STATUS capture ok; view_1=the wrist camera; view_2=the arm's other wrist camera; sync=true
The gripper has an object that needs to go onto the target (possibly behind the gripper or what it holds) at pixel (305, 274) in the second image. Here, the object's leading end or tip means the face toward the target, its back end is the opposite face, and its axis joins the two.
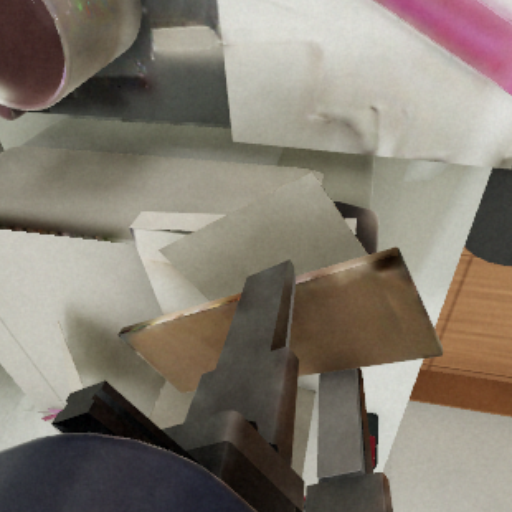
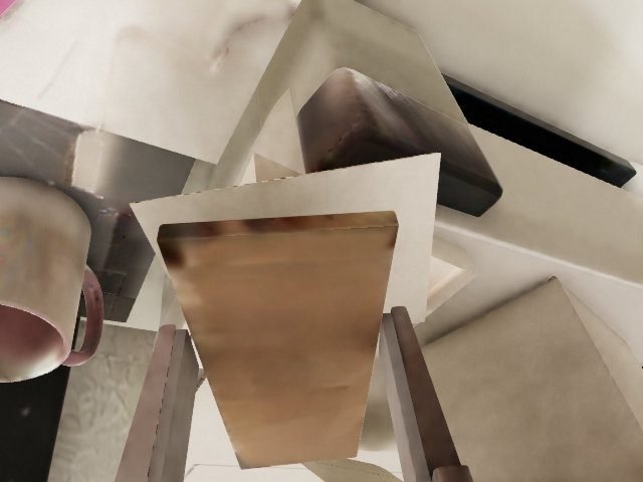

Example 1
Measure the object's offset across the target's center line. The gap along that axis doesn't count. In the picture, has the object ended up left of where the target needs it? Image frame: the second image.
Yes

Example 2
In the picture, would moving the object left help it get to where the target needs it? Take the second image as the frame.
No

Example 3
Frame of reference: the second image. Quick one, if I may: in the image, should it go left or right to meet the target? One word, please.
right

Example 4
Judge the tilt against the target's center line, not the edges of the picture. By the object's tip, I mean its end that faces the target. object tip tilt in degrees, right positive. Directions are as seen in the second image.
3

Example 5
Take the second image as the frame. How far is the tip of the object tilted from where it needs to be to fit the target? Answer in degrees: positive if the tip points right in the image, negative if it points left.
+3°

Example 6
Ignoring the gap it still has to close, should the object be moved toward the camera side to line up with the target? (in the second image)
No

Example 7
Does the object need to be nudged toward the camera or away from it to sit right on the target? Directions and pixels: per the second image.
Away from it

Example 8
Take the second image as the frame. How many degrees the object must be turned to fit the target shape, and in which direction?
5° counterclockwise

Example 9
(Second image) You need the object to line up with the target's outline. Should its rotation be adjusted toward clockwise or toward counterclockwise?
It should be adjusted toward counterclockwise.
